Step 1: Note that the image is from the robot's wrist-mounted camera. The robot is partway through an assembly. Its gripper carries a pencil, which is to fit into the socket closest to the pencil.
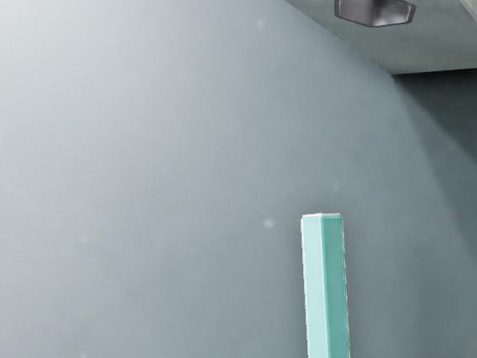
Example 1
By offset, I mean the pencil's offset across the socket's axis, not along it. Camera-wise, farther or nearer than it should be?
Farther

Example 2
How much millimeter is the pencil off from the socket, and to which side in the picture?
5.8 mm to the left

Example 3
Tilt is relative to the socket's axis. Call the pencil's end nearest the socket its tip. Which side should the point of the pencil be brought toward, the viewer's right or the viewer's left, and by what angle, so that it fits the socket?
The viewer's right, 8°
